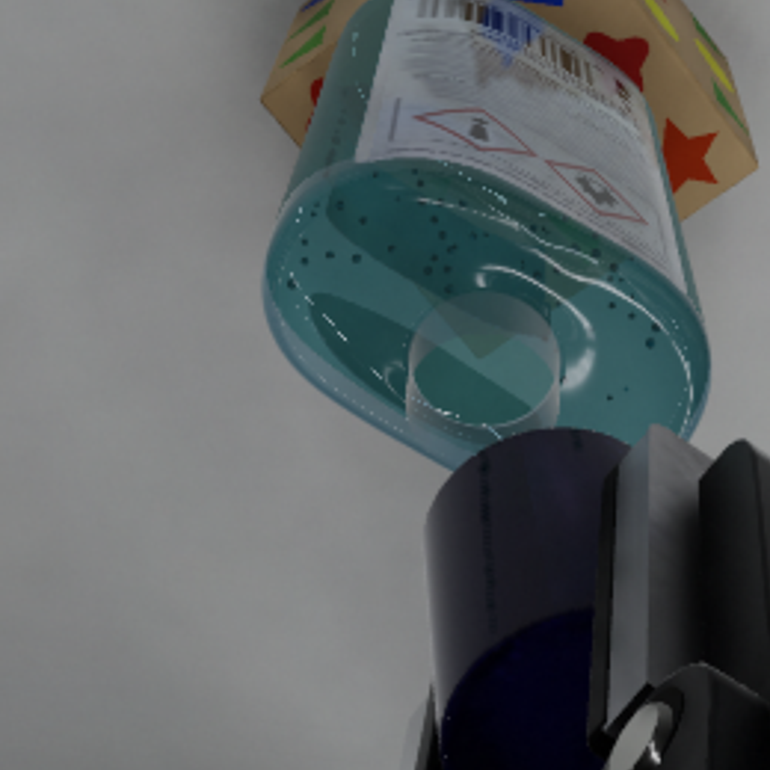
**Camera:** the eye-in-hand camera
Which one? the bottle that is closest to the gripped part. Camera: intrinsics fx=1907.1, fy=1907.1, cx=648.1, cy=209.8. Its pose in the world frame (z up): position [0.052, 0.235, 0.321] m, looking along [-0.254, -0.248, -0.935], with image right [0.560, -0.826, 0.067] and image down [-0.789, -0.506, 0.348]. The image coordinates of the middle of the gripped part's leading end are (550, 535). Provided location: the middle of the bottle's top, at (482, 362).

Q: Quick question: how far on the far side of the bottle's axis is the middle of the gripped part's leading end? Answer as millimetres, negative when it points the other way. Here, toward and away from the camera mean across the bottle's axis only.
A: +1.6
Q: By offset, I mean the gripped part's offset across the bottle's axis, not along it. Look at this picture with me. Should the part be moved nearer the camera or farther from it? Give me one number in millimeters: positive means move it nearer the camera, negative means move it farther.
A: +1.6 mm
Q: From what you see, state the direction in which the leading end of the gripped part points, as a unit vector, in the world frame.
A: [0.02, 0.13, -0.99]
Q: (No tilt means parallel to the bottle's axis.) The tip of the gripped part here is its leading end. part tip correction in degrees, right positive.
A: 6
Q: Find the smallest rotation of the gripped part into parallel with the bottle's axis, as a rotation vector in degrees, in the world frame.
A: [-8, 1, 0]
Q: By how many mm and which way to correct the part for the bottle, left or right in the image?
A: 6.5 mm left
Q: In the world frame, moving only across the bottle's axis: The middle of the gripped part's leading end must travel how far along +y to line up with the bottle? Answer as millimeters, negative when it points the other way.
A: +6.3
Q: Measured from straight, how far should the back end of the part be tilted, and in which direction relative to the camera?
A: 5°, toward the camera
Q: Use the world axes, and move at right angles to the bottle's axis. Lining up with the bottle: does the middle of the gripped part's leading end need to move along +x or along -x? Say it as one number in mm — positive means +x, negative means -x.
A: -2.2
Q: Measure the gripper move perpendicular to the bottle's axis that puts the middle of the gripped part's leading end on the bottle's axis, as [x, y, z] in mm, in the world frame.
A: [-2.2, 6.3, 0.0]
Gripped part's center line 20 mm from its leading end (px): (581, 683)
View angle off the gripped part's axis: 36 degrees
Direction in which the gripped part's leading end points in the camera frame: [-0.16, -0.42, 0.89]
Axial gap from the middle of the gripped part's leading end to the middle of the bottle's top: 32.3 mm
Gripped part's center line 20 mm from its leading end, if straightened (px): (555, 666)
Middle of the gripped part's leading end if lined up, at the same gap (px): (476, 520)
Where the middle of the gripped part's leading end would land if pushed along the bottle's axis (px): (545, 376)
